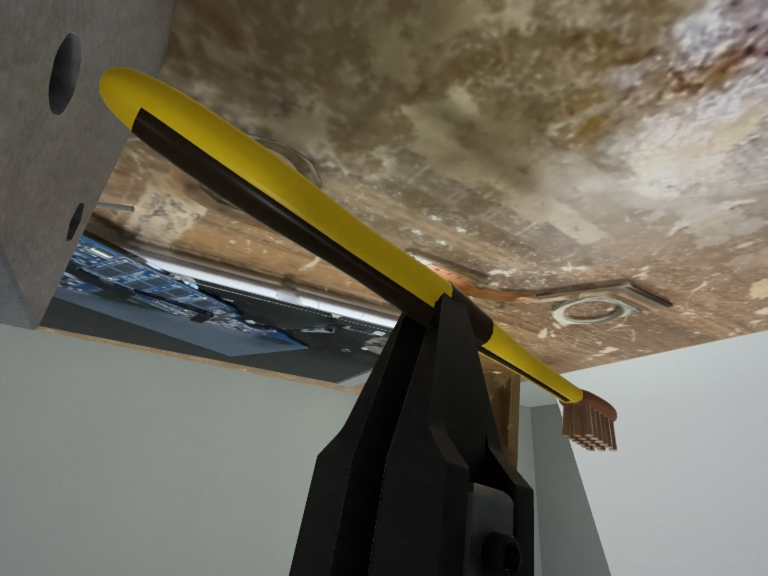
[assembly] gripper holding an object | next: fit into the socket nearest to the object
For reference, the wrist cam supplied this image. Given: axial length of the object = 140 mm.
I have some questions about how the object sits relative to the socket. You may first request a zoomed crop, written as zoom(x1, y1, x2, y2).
zoom(0, 0, 470, 470)
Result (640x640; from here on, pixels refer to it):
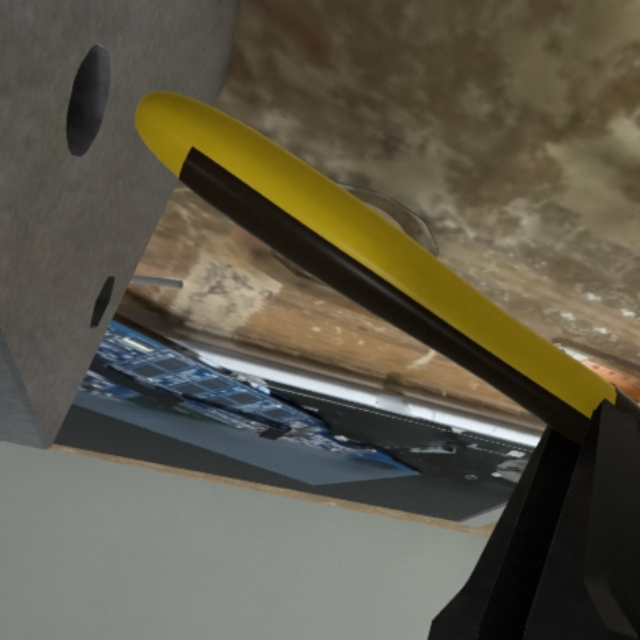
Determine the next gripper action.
Tilt the object's rear end 11° toward the top of the picture, pivoting on its leading end. Shift the object 2 mm toward the bottom of the picture and 2 mm away from the viewer. Then slide it straight in.
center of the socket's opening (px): (89, 102)
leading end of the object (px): (141, 106)
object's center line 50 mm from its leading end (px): (516, 361)
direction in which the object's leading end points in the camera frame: [-0.74, -0.48, -0.47]
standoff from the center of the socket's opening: 4 mm
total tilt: 11°
